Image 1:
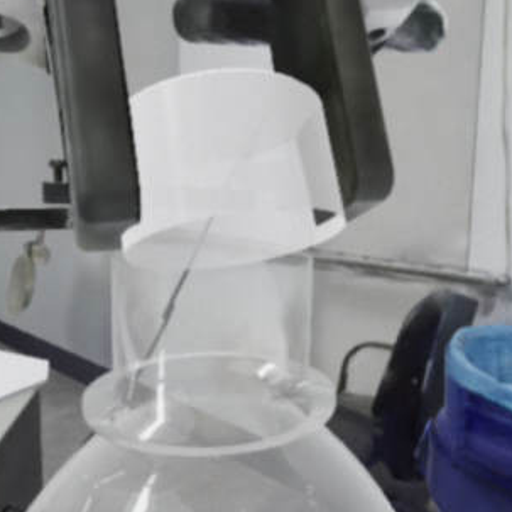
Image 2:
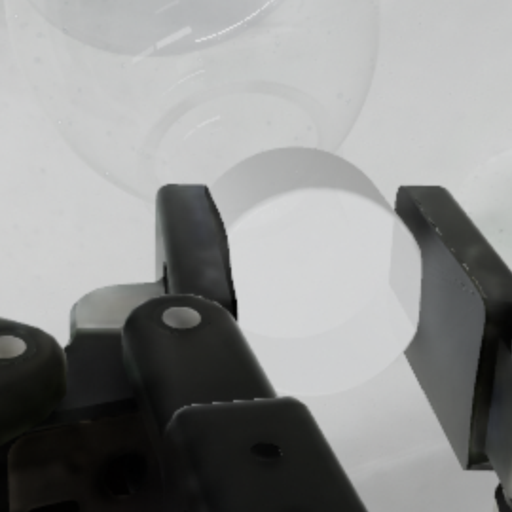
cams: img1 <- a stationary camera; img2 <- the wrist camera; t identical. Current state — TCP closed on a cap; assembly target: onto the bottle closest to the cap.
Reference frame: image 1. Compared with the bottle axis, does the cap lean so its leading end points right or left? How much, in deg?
10 deg right
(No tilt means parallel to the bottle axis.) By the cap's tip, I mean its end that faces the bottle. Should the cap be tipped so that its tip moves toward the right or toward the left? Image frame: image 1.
Its tip should move toward the left.
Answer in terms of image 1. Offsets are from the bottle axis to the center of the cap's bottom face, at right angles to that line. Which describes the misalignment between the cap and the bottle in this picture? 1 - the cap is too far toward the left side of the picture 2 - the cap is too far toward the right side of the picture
2
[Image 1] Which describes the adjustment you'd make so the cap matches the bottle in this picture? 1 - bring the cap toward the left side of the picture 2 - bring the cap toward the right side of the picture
1
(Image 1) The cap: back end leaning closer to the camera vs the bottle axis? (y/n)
No
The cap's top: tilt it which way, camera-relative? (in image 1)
Toward the camera.
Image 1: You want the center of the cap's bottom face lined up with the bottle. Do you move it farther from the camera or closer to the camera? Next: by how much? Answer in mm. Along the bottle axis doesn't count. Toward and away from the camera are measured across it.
2.5 mm closer
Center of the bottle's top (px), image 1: (213, 384)
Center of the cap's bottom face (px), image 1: (238, 243)
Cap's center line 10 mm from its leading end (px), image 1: (226, 173)
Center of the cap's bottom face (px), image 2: (291, 244)
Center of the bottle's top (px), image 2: (240, 170)
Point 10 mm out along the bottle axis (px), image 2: (253, 213)
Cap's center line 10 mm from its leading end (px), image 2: (304, 271)
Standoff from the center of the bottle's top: 18.8 mm
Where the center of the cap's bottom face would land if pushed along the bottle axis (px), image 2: (264, 161)
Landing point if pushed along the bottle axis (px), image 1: (236, 377)
